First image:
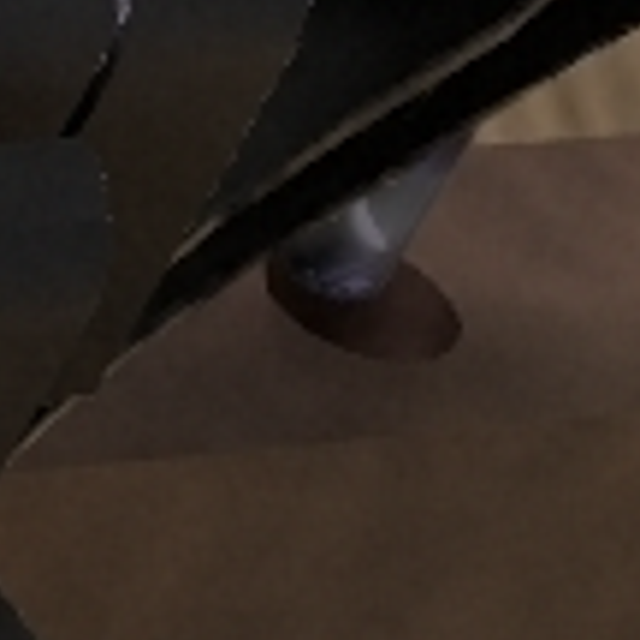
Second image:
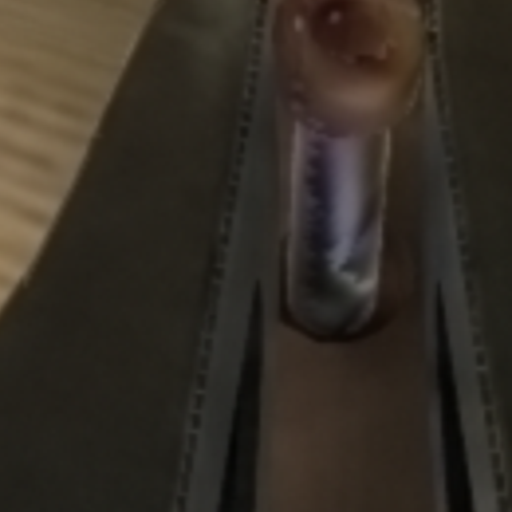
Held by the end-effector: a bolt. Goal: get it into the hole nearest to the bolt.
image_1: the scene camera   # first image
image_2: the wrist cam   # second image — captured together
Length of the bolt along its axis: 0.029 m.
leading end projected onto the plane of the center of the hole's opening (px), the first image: (309, 305)
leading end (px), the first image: (326, 265)
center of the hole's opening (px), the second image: (338, 275)
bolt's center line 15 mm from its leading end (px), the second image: (338, 162)
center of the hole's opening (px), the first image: (361, 297)
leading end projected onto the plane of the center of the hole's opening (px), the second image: (336, 319)
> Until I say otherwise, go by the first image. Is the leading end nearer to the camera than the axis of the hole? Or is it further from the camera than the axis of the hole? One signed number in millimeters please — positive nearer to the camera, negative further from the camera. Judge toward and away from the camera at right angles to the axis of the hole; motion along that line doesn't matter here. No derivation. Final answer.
2.4
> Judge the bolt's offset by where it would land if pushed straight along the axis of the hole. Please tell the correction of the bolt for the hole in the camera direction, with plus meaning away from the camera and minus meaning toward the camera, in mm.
+2.4 mm
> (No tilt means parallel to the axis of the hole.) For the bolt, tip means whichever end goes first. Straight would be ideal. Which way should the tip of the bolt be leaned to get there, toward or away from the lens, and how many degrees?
Toward the lens, 6°
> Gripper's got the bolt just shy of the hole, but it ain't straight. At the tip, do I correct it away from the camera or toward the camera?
Toward
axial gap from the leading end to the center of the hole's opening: 2.3 mm
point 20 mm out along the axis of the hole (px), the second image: (294, 89)
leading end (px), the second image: (331, 300)
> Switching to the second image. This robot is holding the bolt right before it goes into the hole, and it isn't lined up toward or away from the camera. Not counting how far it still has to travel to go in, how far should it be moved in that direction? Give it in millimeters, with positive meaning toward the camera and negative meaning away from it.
-3.0 mm
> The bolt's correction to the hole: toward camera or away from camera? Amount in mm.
Away from camera, 3.0 mm.
